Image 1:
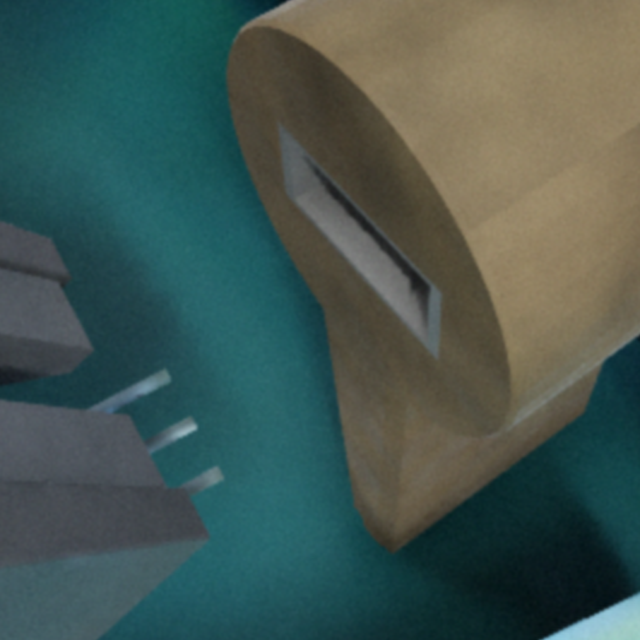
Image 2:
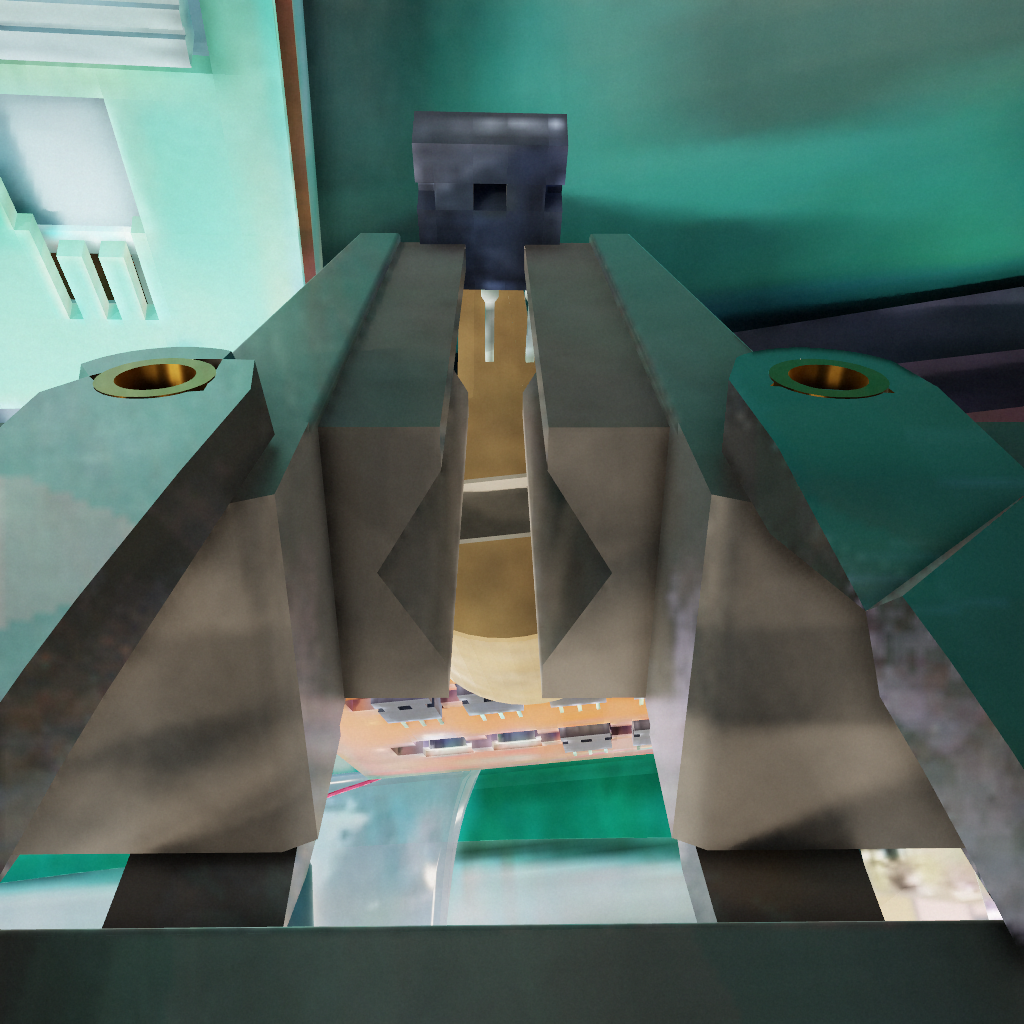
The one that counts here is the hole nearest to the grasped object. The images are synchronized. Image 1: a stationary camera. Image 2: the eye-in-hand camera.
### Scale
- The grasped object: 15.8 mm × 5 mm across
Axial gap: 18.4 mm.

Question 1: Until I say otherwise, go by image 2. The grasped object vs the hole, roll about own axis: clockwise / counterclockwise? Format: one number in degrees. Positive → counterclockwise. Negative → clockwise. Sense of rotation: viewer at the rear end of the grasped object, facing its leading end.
-4

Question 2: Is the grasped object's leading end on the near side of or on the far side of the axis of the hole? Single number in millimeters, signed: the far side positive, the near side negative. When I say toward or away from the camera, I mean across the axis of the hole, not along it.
12.9

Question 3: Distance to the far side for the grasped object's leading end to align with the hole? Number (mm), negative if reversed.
-12.9

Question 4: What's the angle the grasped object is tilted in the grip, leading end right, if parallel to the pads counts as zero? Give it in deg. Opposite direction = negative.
-1

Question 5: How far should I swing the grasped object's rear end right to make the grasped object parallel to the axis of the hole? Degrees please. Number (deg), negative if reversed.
-8

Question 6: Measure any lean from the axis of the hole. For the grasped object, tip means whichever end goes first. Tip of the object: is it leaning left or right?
Left.

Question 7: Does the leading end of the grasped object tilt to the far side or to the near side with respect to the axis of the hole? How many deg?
3° to the near side

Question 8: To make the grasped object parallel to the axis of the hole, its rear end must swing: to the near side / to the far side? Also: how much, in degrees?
3° to the near side
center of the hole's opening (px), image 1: x=356, y=239
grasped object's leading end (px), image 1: x=194, y=422
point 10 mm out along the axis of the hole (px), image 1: x=261, y=298
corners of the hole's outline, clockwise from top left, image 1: x=287, y=136, x=429, y=286, x=427, y=345, x=294, y=199
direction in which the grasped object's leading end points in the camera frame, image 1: [0.86, -0.44, 0.24]
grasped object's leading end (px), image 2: x=489, y=360
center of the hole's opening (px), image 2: x=506, y=506
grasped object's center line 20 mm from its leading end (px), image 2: x=489, y=250
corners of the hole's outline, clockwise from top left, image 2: x=438, y=486, x=571, y=472, x=577, y=527, x=440, y=541
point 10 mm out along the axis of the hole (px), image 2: x=499, y=474
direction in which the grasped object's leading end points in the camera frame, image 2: [-0.02, 0.51, 0.86]
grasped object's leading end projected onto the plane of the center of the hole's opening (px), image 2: x=503, y=430
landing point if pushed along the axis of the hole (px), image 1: x=357, y=316

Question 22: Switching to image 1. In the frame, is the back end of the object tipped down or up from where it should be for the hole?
up
